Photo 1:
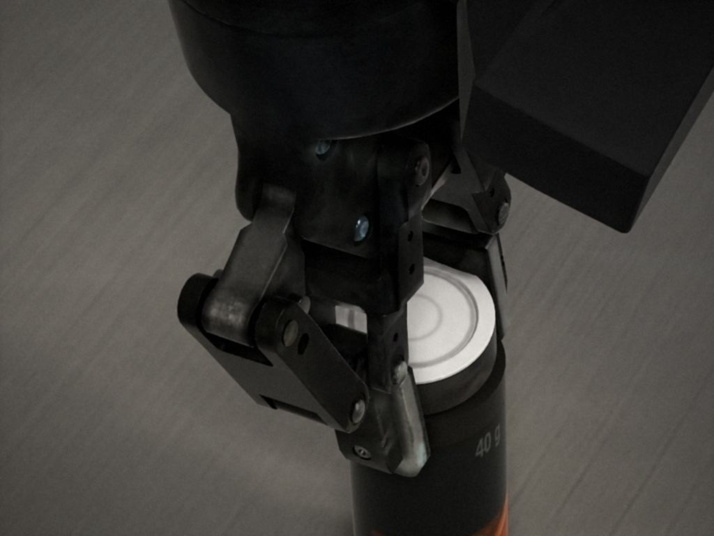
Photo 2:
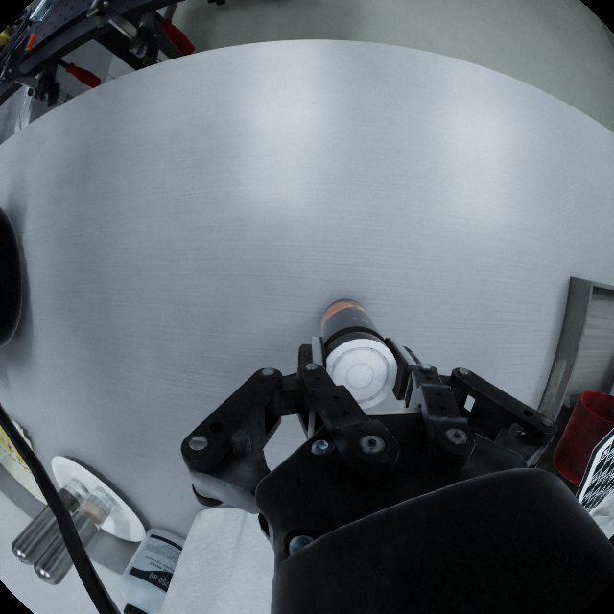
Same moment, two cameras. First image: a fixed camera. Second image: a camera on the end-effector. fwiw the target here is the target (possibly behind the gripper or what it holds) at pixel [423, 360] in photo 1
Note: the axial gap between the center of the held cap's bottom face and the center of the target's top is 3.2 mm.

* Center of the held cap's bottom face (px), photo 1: (413, 350)
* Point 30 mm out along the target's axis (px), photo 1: (419, 274)
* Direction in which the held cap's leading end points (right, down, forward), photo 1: [0.06, 0.65, 0.76]
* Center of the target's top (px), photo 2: (355, 360)
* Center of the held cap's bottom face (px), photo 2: (356, 367)
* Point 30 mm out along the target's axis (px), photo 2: (361, 386)
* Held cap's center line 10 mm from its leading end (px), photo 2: (359, 374)
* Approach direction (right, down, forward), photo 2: [0.07, -0.21, 0.97]
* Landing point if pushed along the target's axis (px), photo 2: (355, 364)
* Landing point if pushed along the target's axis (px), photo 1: (414, 358)
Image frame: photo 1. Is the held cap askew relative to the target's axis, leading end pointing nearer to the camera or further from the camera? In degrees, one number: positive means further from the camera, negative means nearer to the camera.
+4
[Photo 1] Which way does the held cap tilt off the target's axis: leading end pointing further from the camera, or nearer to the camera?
Further
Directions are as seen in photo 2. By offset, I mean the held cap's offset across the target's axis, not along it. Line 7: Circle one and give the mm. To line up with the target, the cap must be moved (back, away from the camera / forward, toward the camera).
Forward, toward the camera, 2.4 mm
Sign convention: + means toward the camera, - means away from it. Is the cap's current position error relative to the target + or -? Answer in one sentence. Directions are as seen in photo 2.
The error is -.
